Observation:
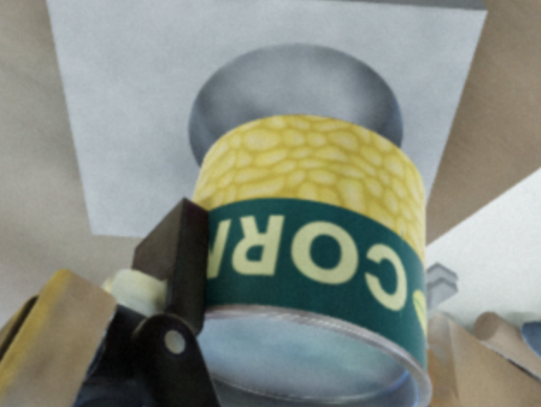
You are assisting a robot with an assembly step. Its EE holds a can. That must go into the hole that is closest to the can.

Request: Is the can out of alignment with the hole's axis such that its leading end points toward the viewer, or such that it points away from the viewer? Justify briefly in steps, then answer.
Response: Leading end at (310, 194)
50 mm back along its center line: (286, 359)
If it were straight, that would be at (313, 345)
The difference has a component of 17.0 px away from the viewer
At about 2.44 px/mm, that's 17.0 / 2.44 = 7.0 mm
Its back end leans asin(7.0 / 50) = 8° that way, so its leading end points toward the viewer
Final answer: toward
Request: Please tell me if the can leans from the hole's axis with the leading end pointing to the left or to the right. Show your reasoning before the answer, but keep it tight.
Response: Leading end at (310, 194)
50 mm back along its center line: (286, 359)
If it were straight, that would be at (313, 345)
The difference has a component of 27.2 px to the left
At about 4.34 px/mm, that's 27.2 / 4.34 = 6.3 mm
Its back end leans asin(6.3 / 50) = 7° that way, so its leading end points to the right
Final answer: right
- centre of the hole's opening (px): (294, 138)
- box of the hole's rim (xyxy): [188, 43, 403, 214]
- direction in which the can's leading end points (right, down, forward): [0.16, -0.76, 0.63]
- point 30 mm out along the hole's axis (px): (294, 204)
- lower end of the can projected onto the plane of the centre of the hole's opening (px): (309, 140)
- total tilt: 11°
